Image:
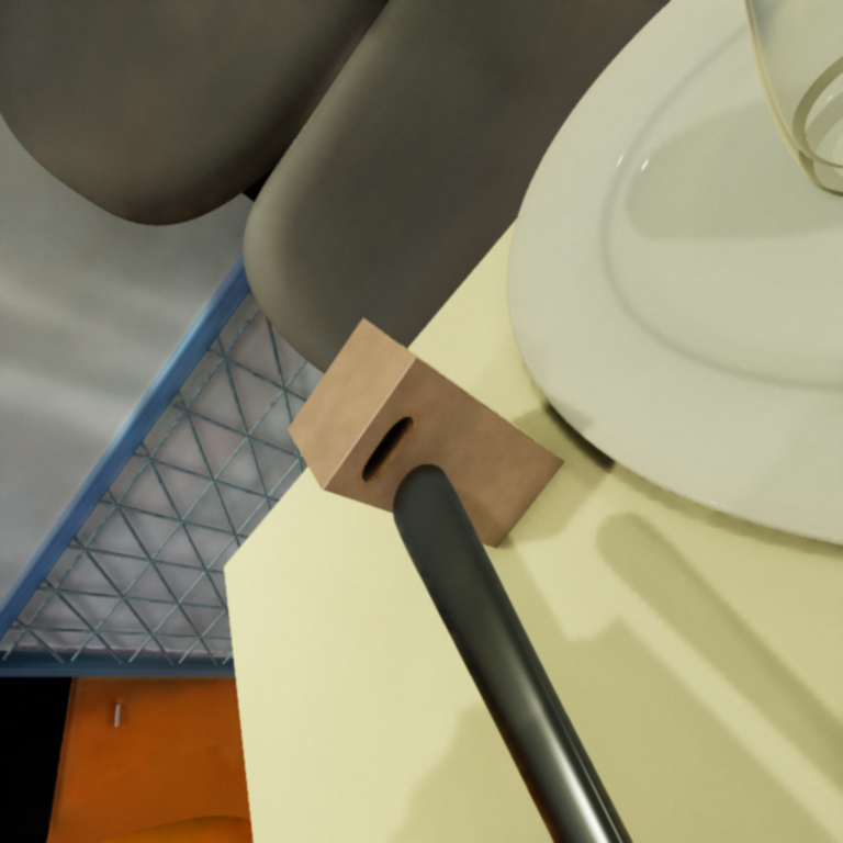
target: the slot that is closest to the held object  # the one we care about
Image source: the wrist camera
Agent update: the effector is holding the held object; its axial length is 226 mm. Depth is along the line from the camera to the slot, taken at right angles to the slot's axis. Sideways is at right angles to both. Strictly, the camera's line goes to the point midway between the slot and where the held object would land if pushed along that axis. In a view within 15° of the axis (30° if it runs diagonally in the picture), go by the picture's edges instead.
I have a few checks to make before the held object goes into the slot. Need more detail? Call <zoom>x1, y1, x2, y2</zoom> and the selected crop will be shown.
<zoom>270, 360, 610, 700</zoom>
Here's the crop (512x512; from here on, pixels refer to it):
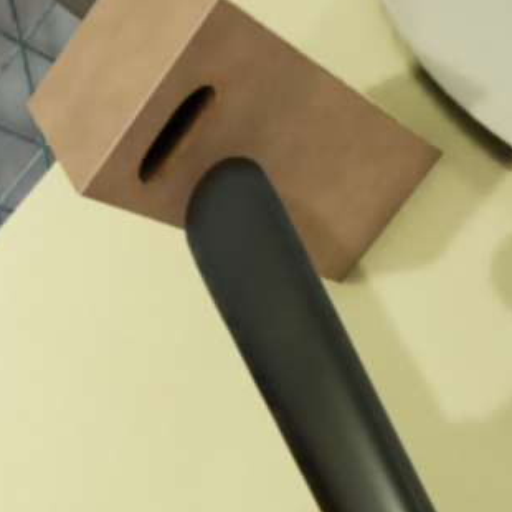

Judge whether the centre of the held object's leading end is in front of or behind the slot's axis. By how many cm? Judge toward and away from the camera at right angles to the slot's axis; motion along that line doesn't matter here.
behind, 0.18 cm

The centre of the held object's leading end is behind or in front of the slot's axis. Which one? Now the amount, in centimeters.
behind, 0.18 cm

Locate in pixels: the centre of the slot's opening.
(177, 135)

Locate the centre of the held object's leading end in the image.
(206, 173)

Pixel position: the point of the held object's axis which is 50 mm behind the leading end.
(325, 402)

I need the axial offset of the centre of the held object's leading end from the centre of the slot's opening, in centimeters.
1.18 cm

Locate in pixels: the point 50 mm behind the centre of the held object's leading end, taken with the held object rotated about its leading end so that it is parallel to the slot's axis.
(375, 372)

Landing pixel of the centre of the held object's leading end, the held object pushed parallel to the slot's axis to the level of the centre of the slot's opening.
(179, 141)

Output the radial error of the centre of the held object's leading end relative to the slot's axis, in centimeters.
0.18 cm
